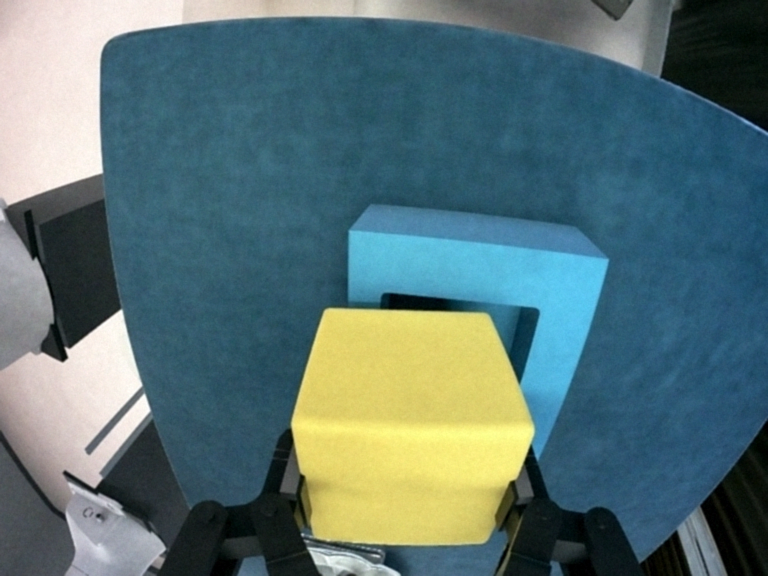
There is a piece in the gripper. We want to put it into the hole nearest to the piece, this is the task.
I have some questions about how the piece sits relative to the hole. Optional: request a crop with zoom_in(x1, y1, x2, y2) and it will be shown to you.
zoom_in(270, 100, 720, 550)
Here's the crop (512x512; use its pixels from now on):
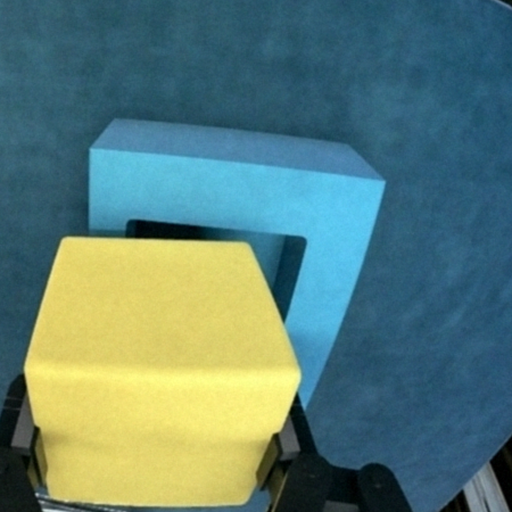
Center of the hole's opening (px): [206, 302]
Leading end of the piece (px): [151, 312]
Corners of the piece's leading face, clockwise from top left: [60, 234], [249, 240], [224, 372], [70, 368]
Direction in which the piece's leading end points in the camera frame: [0.03, -0.43, 0.90]

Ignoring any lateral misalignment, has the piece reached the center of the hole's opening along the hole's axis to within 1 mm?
No
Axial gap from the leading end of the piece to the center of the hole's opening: 0.92 cm
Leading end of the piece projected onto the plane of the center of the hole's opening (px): [153, 299]

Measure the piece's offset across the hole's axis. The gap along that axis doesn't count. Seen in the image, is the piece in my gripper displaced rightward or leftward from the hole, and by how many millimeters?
Leftward, 22.1 mm

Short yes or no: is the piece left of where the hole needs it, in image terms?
Yes

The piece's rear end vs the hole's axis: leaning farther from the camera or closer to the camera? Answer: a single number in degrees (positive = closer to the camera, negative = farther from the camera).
0

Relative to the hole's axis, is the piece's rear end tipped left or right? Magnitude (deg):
7° right

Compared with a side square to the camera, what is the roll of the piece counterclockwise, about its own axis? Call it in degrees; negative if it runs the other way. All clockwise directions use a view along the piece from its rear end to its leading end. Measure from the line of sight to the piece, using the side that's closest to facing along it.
-3

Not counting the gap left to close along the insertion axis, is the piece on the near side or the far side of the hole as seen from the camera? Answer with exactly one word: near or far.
far

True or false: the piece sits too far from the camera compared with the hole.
True

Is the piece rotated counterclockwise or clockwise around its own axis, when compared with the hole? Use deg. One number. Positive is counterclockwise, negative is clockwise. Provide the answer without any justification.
1
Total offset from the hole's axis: 2.22 cm
